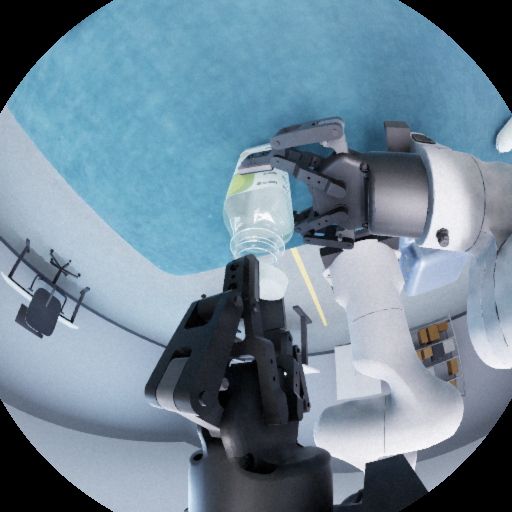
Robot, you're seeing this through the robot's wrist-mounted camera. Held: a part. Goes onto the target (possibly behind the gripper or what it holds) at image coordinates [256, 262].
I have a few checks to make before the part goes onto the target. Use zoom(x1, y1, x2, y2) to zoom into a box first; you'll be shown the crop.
zoom(210, 220, 320, 330)
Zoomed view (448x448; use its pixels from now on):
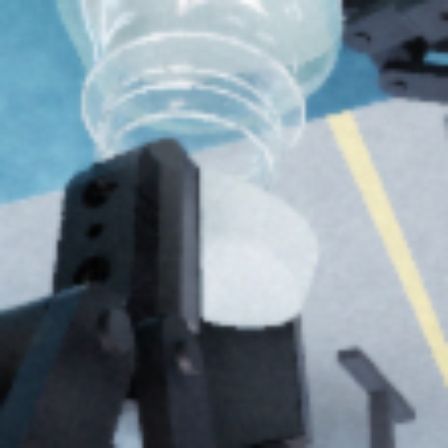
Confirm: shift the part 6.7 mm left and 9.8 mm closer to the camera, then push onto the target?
No. Tilt the part's tail end 14.6° right and 5.0° closer to the camera, pivoting on its leading end. Then make that move, and guide it straight on.
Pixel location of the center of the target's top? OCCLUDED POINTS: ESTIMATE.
(187, 171)
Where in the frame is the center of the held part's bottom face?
(219, 228)
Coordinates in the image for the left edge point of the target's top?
(100, 165)
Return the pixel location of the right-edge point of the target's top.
(275, 177)
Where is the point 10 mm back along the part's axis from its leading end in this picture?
(203, 273)
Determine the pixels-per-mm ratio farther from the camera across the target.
3.3
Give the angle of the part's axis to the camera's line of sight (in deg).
62.0°
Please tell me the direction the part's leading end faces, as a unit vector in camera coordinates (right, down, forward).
[0.32, -0.78, 0.54]
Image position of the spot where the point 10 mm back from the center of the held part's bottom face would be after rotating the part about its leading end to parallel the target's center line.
(217, 273)
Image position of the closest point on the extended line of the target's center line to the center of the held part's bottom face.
(185, 196)
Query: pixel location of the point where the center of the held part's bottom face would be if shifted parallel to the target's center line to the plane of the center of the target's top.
(221, 204)
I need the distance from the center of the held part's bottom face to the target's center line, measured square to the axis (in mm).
11.9 mm
